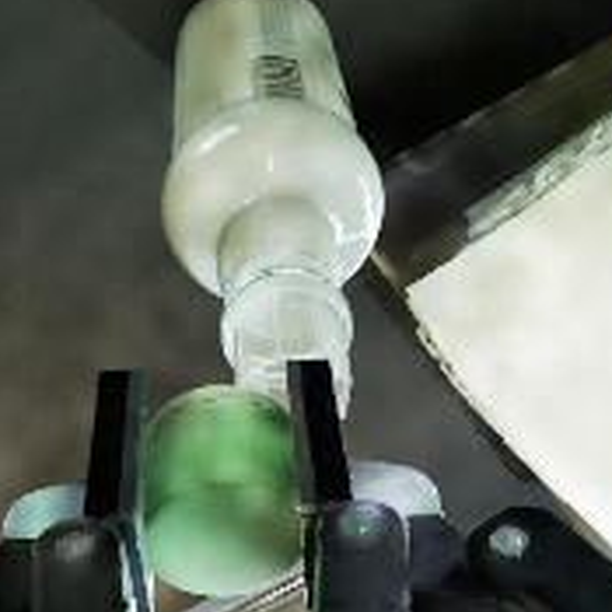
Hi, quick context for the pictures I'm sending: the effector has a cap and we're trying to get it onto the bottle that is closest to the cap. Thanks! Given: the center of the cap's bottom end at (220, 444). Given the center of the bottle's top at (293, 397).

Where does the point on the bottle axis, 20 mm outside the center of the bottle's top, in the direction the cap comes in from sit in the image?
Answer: (301, 473)

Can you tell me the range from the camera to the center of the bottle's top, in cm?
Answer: 21.9 cm

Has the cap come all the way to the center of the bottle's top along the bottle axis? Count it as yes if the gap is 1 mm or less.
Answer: No

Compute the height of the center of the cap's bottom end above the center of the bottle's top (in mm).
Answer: 16.0 mm

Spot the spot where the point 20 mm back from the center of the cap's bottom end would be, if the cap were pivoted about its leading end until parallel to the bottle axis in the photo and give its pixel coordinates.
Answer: (222, 530)

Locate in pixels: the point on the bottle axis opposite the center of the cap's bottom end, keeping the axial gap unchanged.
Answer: (299, 457)

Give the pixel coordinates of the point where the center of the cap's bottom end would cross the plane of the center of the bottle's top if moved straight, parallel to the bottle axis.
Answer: (219, 385)

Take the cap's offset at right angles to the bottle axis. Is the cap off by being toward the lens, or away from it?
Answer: Toward the lens, 4.0 mm.

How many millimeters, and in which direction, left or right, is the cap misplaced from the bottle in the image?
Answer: 12.5 mm, left

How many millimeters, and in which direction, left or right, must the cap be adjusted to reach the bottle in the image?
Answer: 12.5 mm, right
